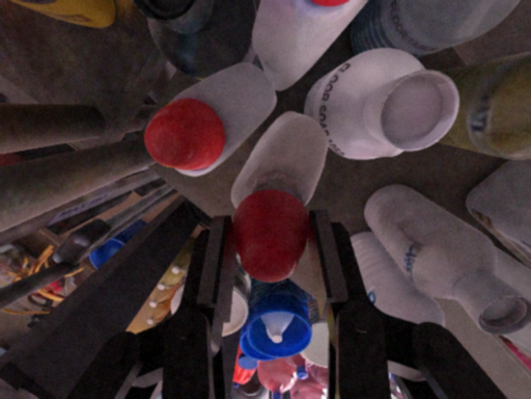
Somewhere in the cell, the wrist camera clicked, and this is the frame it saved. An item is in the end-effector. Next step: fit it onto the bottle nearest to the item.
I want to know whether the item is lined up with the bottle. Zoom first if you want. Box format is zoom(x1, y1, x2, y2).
zoom(210, 150, 350, 290)
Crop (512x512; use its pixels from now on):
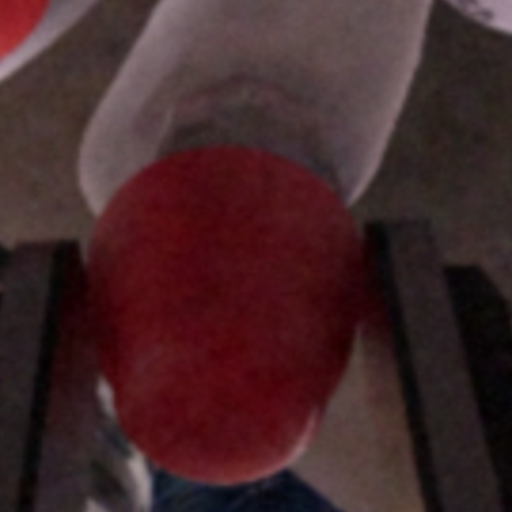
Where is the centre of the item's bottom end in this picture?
[225, 273]
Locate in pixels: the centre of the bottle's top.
[242, 192]
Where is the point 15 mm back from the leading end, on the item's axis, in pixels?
[221, 337]
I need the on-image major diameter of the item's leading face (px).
276
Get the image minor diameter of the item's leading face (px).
245
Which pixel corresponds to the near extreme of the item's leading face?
[232, 142]
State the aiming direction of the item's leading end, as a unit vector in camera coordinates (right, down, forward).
[0.05, -0.37, 0.93]
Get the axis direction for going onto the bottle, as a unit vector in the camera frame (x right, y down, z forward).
[0.05, -0.37, 0.93]
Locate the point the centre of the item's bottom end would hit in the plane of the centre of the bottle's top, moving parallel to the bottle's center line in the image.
[228, 225]
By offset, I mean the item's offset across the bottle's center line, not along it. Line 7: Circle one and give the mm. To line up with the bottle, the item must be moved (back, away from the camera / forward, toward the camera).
Forward, toward the camera, 5 mm
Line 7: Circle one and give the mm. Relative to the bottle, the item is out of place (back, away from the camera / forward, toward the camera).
Back, away from the camera, 5 mm
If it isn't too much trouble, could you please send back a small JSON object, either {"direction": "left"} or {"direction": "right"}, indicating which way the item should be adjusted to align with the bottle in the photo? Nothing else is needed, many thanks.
{"direction": "right"}
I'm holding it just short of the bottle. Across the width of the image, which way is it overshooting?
To the left.
